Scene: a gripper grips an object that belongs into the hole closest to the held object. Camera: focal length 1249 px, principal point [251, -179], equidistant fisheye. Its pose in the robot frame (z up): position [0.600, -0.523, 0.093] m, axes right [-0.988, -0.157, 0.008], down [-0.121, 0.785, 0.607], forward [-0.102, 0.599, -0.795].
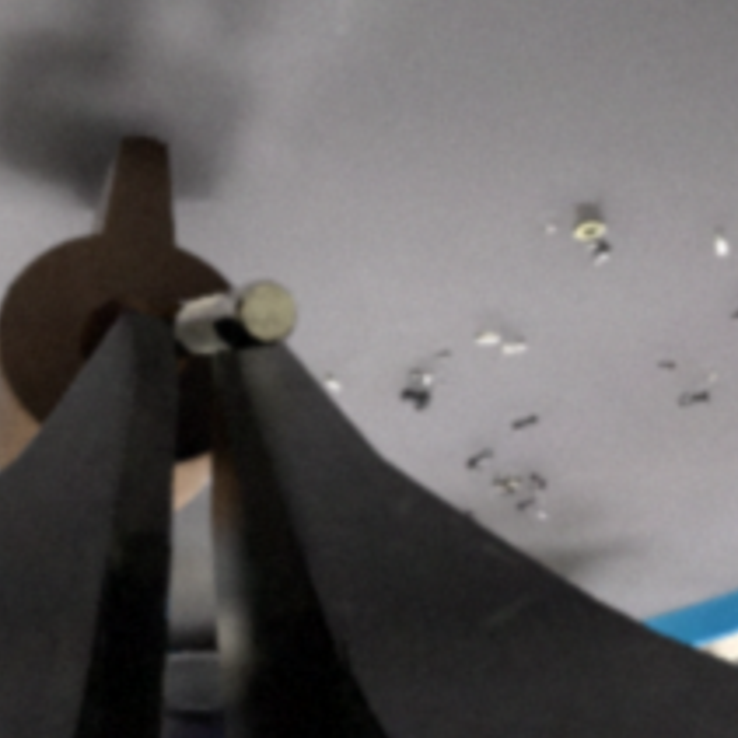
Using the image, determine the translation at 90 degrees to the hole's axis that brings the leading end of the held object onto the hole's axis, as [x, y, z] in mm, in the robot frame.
[2.2, -0.3, -4.0]
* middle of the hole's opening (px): [133, 344]

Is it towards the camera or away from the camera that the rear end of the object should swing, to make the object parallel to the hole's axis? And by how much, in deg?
19.1 deg away

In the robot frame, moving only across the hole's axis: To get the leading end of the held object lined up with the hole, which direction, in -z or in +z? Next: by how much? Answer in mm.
4 mm -z
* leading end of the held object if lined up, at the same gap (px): [158, 290]

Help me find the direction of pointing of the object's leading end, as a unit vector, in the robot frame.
[0.25, 0.89, -0.39]

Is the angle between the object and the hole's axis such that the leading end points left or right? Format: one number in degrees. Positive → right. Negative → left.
-15.0

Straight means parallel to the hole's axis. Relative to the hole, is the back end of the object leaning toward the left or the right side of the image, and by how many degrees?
Toward the right side, 15.0 degrees
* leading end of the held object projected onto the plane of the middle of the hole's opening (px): [154, 383]
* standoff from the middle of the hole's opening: 11 mm
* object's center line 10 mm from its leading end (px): [222, 322]

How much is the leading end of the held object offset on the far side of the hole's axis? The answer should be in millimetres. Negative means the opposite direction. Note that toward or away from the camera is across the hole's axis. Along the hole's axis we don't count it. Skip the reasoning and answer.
-3

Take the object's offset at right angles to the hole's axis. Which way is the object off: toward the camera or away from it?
Toward the camera, 3 mm.
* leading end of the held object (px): [181, 331]

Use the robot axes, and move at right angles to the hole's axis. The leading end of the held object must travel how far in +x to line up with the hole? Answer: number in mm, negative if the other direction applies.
2
